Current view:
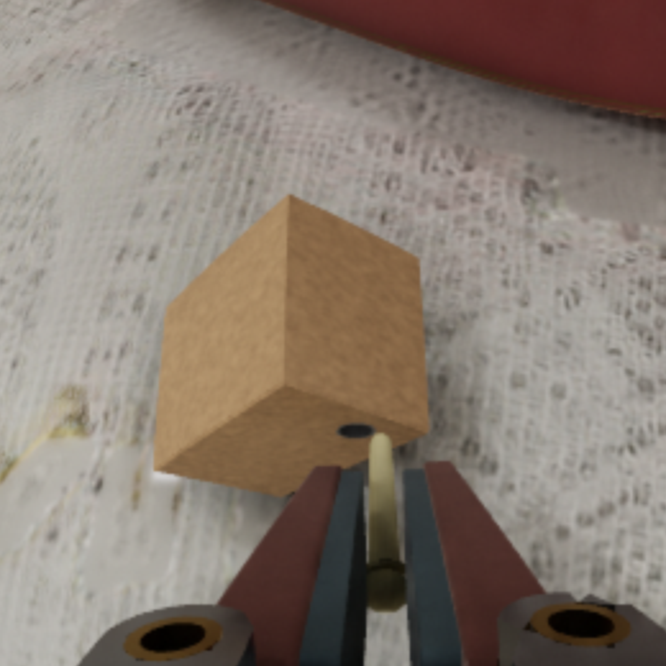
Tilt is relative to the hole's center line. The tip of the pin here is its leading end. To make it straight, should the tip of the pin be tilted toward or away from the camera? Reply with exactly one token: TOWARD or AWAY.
TOWARD

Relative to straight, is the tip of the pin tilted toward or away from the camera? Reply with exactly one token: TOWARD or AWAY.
AWAY

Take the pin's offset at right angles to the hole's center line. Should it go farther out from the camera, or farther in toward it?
Farther out from the camera, 6 mm.

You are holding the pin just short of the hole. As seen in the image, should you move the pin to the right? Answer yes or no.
No

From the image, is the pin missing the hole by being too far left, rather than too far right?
No

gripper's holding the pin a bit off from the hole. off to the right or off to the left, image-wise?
to the right
